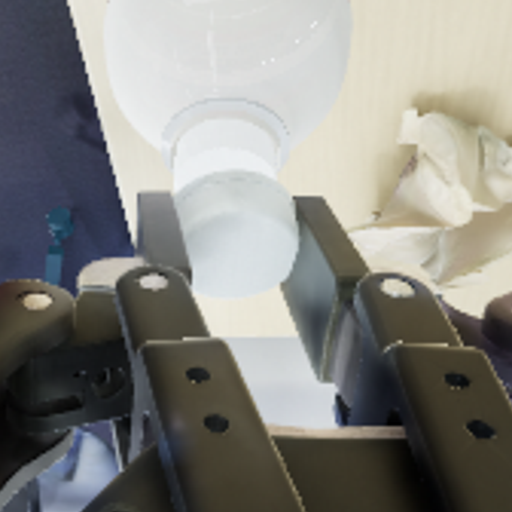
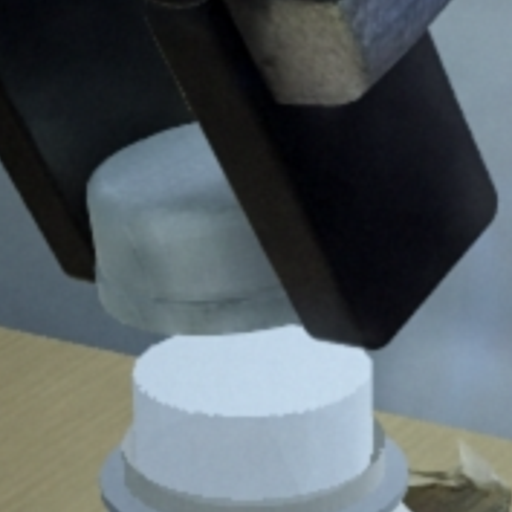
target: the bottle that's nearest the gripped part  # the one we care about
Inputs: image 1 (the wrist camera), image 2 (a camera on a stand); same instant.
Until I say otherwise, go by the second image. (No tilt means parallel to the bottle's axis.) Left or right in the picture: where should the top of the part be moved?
Right
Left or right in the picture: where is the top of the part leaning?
Left
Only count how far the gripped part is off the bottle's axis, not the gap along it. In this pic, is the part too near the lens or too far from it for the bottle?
Too far
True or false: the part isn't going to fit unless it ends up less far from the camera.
True
